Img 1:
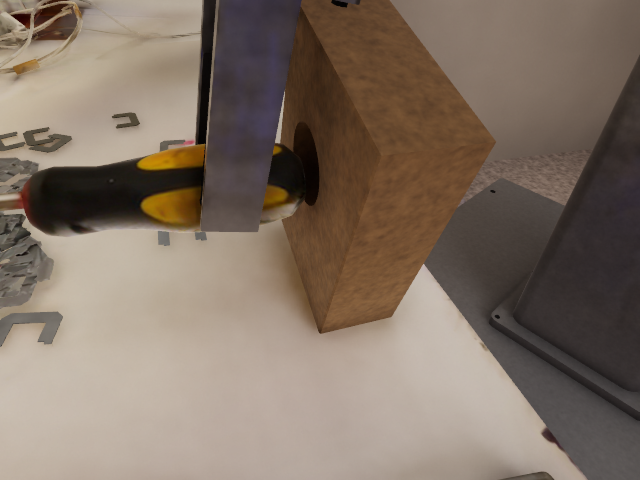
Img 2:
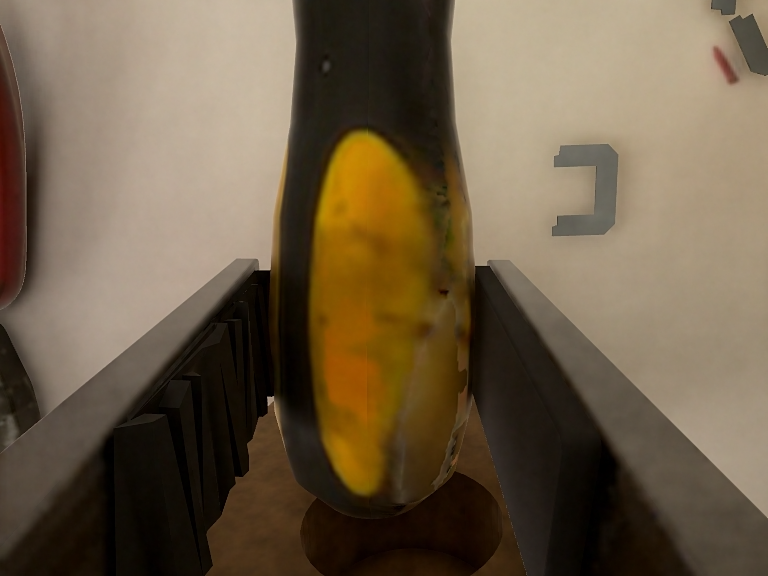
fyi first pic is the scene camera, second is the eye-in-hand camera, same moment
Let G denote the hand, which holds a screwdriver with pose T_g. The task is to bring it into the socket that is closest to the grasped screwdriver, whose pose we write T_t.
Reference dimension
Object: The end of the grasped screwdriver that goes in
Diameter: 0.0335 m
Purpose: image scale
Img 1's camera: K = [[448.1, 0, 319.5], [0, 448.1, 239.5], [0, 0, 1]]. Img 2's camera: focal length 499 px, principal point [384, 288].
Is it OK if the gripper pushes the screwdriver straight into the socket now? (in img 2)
No. Swing the screwdriver's back end 5 deg left, pivoting on its leading end. Move the screwdriver 5 mm right and 4 mm toward the camera. Then push it straight in.
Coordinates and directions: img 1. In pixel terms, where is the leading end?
[302, 178]
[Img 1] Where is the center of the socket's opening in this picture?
[305, 164]
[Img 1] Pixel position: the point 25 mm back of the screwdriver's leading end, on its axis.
[240, 185]
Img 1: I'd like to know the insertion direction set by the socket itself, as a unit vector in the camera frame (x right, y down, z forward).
[0.94, -0.16, 0.29]
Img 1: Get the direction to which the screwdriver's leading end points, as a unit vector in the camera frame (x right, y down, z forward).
[0.97, -0.13, 0.22]
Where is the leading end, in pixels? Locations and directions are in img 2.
[372, 493]
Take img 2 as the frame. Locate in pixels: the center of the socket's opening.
[401, 516]
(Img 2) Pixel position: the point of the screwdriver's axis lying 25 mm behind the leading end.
[374, 358]
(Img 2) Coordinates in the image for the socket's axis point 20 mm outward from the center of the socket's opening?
[393, 407]
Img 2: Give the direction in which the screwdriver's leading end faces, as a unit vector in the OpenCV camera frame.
[-0.02, 0.99, 0.16]
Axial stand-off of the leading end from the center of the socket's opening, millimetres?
2 mm
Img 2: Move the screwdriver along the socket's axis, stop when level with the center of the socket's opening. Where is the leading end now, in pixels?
[373, 505]
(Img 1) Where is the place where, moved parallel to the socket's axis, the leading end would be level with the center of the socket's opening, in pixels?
[308, 178]
